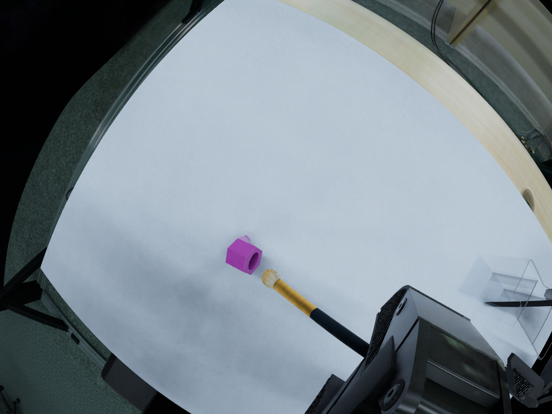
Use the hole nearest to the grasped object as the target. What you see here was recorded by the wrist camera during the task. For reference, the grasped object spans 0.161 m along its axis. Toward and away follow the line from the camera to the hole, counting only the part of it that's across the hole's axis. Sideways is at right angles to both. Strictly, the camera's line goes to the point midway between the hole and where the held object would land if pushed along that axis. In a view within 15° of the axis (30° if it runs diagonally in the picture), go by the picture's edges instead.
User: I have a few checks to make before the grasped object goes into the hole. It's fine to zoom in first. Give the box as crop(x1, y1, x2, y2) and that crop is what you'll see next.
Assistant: crop(220, 210, 340, 330)
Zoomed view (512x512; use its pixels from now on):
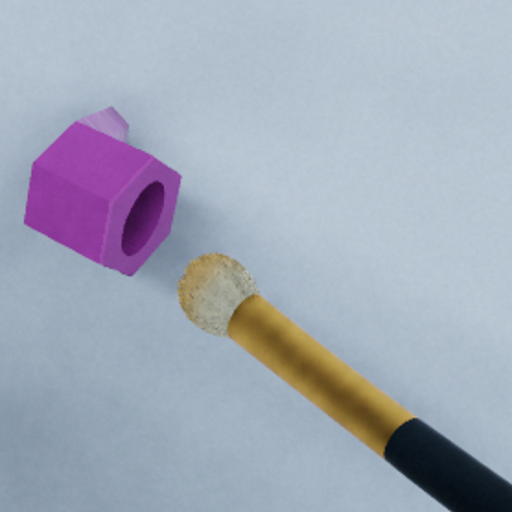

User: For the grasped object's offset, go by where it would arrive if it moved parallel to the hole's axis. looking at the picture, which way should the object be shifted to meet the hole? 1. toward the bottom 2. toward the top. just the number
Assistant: 2

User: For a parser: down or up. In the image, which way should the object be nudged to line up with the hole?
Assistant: up

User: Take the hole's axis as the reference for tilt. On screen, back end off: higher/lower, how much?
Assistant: Lower, 10°

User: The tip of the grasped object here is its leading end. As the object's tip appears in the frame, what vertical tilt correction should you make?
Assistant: Tip tilted down

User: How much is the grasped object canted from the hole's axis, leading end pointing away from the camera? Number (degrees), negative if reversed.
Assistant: 20

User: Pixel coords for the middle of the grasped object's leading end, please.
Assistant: (191, 271)

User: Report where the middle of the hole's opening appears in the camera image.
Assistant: (143, 218)

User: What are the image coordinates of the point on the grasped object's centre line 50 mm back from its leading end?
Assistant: (396, 433)

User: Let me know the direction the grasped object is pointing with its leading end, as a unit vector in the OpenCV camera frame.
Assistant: [-0.59, -0.26, 0.76]

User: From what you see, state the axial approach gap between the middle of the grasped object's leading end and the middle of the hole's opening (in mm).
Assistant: 13 mm

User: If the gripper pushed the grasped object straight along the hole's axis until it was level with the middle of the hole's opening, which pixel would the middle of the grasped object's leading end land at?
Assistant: (130, 241)
